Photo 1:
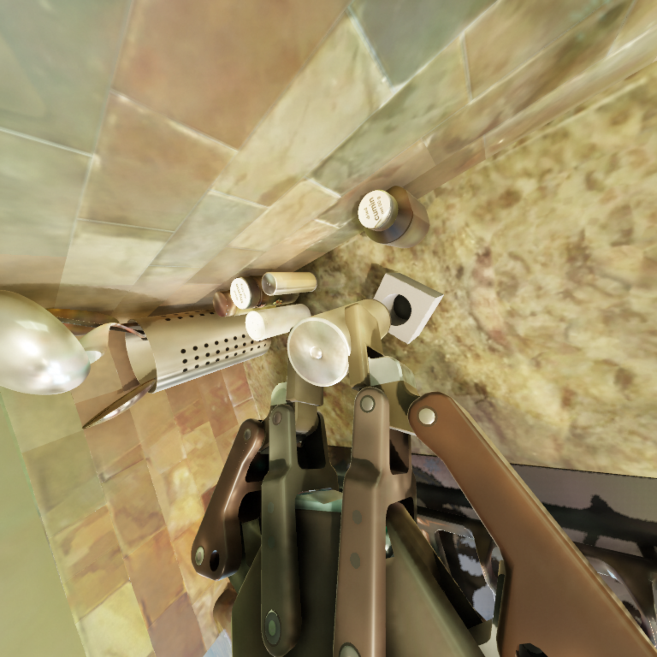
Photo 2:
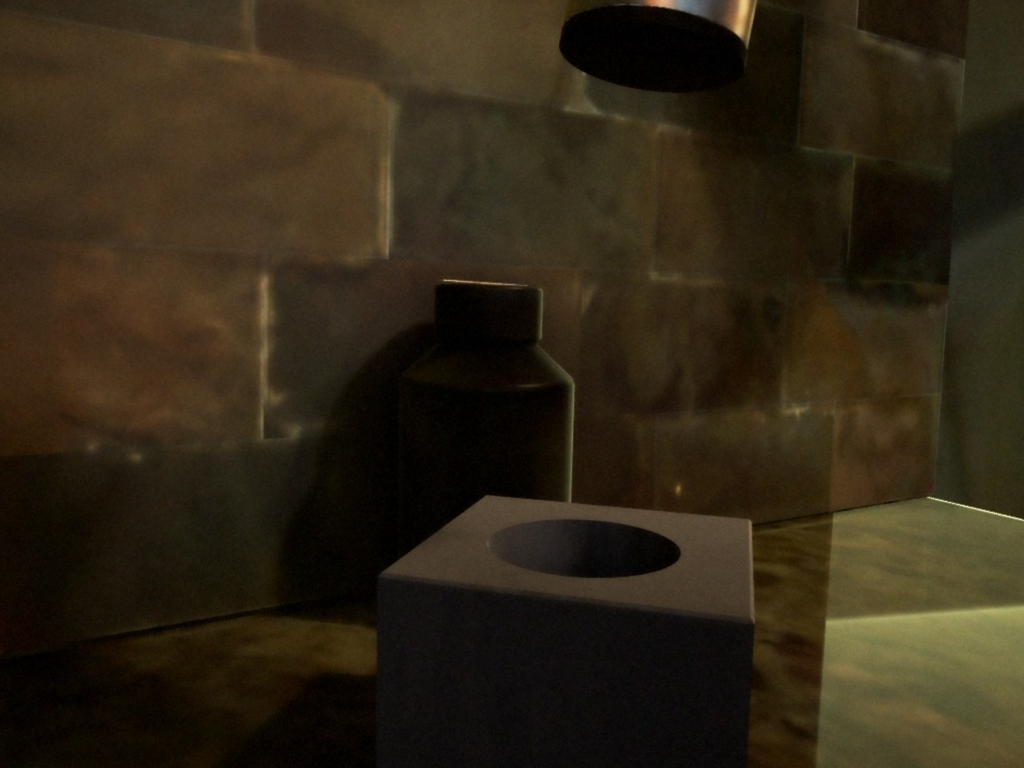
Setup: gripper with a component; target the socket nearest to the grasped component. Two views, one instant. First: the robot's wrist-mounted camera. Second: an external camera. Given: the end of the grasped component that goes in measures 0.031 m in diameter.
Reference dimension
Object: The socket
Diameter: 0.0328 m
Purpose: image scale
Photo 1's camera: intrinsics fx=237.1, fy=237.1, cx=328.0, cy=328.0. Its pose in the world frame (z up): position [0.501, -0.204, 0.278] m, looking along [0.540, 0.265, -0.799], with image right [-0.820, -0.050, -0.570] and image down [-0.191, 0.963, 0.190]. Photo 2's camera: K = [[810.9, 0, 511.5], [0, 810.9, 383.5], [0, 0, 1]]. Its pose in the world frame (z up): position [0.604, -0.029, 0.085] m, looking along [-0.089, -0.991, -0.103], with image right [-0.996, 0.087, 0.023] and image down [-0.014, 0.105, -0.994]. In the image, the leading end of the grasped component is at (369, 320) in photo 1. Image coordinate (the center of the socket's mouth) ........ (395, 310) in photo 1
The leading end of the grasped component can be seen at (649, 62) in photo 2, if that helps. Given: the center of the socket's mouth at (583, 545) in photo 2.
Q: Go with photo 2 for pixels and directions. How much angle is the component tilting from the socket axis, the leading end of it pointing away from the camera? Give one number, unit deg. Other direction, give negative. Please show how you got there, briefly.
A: If it were straight, the component would be seen about 106° from end-on
It's seen about 109° from end-on
Its tail end leans 109 - 106 = 3° away from the camera, so its leading end points towards the camera
Final answer: -3

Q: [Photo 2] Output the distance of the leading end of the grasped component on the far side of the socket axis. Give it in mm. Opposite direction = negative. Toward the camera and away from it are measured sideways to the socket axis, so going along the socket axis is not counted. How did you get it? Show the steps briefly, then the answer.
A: Photo 2: leading end at (649, 62), socket at (583, 545)
Photo 1: leading end at (369, 320), socket at (395, 310)
Let g be the gap along the axis, d the offset away from photo 2's camera, and s the offset to the right in photo 2
s ≈ 8.3 mm
In photo 2 it looks 79.7 mm out along the axis: 0.96 g + 0.29 d - 0.01 s = 79.7
In photo 1 it looks 0.5 mm across the axis (down is positive): -0.76 d + 0.65 s = 0.5
Solving: g = 81.2 mm, d = 6.4 mm
Final answer: 6.4

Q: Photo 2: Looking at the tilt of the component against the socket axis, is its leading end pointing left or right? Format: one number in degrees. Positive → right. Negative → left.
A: -8
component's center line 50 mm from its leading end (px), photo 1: (342, 336)
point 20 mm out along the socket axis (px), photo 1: (387, 312)
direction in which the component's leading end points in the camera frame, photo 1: [0.44, -0.20, 0.88]
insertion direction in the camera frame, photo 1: [0.57, -0.19, 0.80]
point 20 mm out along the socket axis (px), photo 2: (586, 429)
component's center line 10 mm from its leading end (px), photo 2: (661, 1)
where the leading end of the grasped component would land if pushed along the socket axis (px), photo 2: (631, 537)
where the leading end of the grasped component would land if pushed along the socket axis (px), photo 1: (404, 306)

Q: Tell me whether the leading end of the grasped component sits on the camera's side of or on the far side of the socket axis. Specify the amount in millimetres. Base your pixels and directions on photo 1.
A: camera's side, 10.5 mm

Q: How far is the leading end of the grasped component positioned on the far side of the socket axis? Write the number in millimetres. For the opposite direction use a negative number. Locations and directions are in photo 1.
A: -10.5
